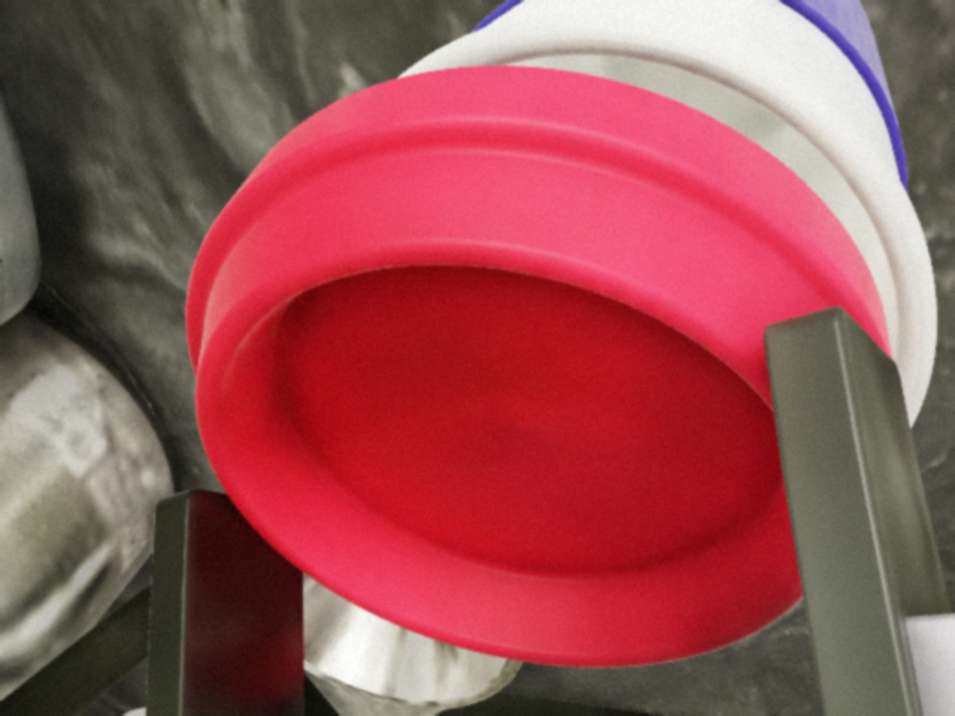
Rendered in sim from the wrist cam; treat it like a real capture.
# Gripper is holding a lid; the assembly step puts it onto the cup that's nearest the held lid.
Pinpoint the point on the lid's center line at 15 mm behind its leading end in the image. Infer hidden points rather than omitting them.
[511, 450]
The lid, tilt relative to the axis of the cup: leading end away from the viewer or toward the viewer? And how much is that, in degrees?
Toward, 8°
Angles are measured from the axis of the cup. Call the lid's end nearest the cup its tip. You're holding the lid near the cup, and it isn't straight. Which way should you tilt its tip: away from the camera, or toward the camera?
away
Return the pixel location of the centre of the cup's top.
[591, 342]
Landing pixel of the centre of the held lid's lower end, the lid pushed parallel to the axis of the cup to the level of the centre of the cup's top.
[550, 334]
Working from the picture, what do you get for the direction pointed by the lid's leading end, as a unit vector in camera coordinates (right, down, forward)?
[0.23, -0.69, 0.69]
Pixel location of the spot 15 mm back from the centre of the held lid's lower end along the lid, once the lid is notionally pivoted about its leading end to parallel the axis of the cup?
[503, 434]
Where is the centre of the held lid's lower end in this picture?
[534, 367]
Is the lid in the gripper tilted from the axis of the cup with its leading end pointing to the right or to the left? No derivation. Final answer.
Left
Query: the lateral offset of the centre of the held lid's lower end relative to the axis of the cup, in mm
6.0 mm
